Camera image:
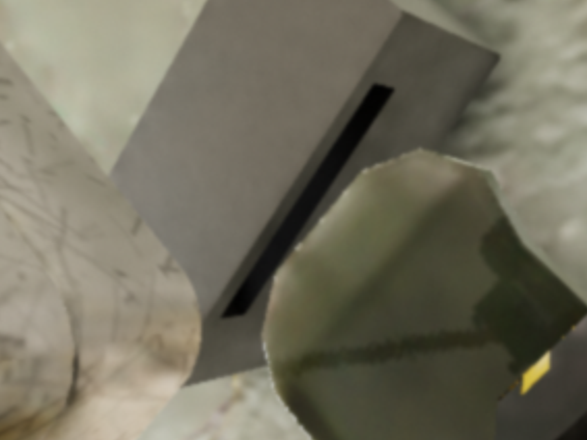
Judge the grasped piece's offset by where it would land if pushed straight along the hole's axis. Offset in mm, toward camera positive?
5.3 mm
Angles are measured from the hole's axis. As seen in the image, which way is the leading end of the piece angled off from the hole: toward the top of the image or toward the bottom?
top
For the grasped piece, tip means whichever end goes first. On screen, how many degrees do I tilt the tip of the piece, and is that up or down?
5°, down
